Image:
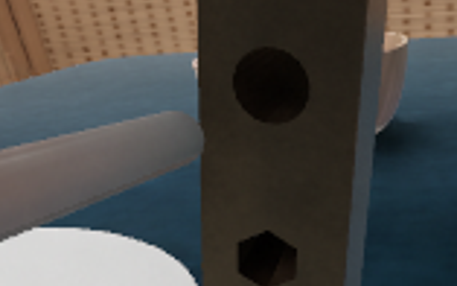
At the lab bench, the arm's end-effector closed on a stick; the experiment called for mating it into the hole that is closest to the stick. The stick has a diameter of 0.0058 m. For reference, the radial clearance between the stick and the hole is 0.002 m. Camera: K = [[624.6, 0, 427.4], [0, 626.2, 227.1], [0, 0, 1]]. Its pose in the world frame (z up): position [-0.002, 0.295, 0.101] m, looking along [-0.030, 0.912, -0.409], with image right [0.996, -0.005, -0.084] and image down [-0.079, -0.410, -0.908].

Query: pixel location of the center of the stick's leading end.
(181, 136)

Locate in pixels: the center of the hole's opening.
(271, 86)

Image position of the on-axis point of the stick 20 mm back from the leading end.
(67, 173)

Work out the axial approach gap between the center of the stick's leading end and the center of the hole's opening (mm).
14.1 mm

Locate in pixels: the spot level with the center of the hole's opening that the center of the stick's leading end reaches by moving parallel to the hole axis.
(219, 106)

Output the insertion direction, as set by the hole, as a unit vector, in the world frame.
[0.00, 1.00, 0.00]

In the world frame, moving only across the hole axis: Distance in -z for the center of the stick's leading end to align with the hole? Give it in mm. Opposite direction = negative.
-2.0

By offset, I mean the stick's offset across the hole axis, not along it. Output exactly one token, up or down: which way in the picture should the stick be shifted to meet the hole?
up

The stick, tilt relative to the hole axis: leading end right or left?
right

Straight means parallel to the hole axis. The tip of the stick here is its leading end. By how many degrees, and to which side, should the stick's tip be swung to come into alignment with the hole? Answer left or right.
4 degrees, left

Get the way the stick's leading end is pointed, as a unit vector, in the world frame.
[0.06, 0.99, -0.14]

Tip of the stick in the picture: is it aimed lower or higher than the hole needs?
lower

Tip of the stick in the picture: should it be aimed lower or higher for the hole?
higher
